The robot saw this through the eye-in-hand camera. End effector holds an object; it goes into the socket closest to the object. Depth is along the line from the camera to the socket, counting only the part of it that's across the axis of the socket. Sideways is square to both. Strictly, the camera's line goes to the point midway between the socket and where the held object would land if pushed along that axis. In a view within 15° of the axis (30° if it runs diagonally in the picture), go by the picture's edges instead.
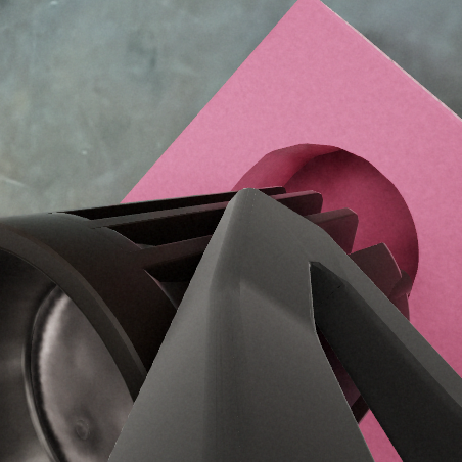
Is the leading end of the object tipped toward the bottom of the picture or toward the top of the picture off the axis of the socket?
up
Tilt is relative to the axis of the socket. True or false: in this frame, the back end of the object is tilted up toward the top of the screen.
False
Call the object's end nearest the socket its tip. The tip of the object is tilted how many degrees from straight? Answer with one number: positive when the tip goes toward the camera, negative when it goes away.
+6.9°
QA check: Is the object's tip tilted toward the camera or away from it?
The tip is tilted 6.9° toward the camera.
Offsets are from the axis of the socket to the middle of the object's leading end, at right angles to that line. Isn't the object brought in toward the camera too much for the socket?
Yes
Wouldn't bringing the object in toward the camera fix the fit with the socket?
No
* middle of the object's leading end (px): [297, 295]
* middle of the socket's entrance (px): [309, 244]
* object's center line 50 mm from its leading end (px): [140, 379]
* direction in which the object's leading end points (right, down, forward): [0.63, -0.02, 0.78]
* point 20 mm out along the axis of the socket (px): [278, 252]
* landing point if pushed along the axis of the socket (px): [330, 280]
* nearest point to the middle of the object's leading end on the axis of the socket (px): [273, 253]
